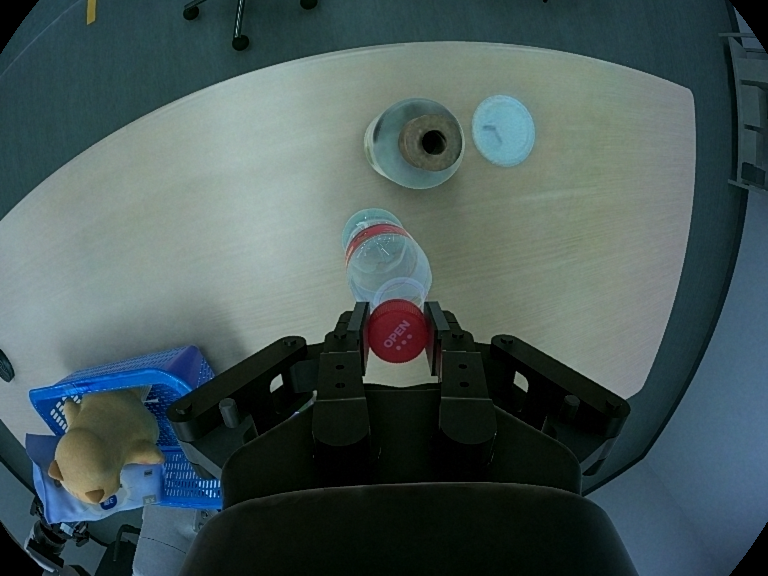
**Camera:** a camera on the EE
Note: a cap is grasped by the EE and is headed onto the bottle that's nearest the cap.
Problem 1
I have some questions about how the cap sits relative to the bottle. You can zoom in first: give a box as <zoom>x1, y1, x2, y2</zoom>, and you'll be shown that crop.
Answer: <zoom>350, 240, 480, 370</zoom>
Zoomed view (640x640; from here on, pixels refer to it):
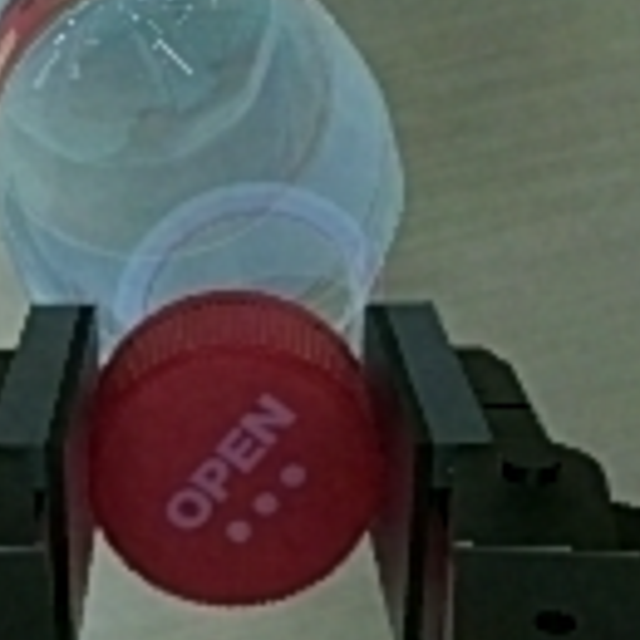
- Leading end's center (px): [232, 421]
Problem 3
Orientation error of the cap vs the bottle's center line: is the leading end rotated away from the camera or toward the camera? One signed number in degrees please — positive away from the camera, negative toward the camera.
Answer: 12
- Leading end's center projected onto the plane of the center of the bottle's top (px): [194, 317]
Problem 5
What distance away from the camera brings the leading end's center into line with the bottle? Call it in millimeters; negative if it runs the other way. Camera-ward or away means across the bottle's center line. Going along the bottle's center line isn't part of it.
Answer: 2.3
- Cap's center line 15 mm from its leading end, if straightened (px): [262, 505]
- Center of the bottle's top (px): [251, 312]
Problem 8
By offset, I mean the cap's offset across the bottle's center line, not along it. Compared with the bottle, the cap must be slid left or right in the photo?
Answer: Right
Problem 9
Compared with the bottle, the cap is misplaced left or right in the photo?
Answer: Left
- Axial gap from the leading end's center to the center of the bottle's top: 22.7 mm
